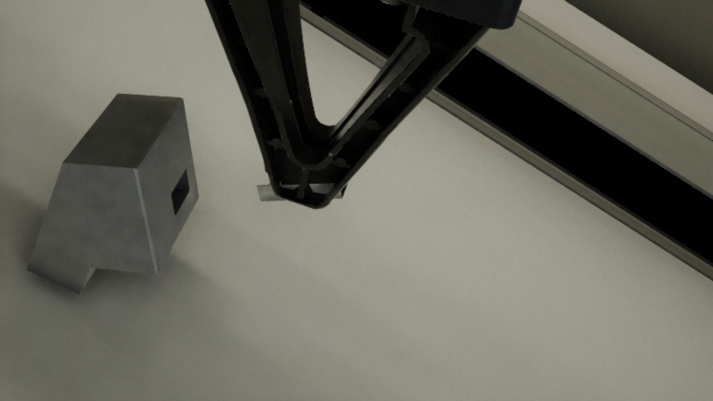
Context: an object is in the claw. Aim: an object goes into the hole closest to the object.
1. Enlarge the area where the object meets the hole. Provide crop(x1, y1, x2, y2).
crop(160, 100, 310, 250)
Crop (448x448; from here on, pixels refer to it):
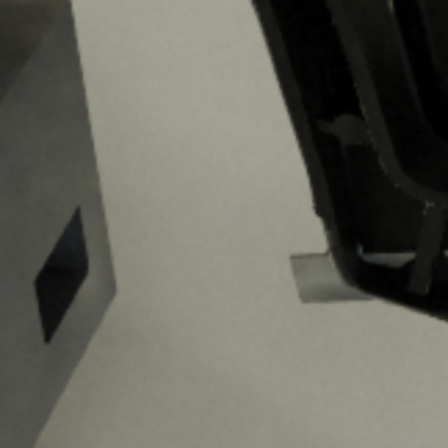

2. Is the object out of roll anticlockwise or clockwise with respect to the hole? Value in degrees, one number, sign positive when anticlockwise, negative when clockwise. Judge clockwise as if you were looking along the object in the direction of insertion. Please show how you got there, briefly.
Across its leading end, its midline runs from [304, 227] to [316, 275]
Matched to the hole, that would run from [304, 227] to [317, 274]
So it's rolled about 2° clockwise
Answer: -2

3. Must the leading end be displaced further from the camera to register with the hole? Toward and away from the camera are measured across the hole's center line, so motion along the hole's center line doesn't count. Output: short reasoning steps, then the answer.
Leading end at [310, 251], hole at [62, 275]
Gap along the axis ≈ 19.6 mm
Pushed straight in, it lands at [90, 233]
Its miss has a component of 23.9 px further from the camera
Scale that way ≈ 4.08 px/mm
Offset = 23.9 / 4.08 = 5.9 mm
Answer: No

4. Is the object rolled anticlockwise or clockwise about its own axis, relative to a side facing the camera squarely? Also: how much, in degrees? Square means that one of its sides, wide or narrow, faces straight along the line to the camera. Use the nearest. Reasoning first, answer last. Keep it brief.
Across its leading end, its midline runs from [304, 227] to [316, 275]
Square to the camera, that would run from [309, 222] to [311, 279]
So it's rolled about 32° anticlockwise
Answer: Anticlockwise, 32°

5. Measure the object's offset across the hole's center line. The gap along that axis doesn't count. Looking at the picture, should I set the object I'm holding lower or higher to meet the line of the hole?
lower

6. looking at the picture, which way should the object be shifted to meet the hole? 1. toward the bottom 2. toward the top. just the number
1

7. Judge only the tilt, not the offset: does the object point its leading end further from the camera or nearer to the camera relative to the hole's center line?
Further

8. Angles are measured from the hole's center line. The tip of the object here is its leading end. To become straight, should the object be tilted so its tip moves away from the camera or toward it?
It should be tilted so its tip moves toward the camera.

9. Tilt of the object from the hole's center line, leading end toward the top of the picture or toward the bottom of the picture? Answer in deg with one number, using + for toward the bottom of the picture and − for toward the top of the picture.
6

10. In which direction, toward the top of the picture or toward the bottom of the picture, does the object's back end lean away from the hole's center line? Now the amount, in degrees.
Up, 6°

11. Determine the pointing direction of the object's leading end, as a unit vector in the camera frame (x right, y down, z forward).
[-0.97, 0.03, 0.25]

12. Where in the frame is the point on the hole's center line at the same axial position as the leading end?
[288, 294]
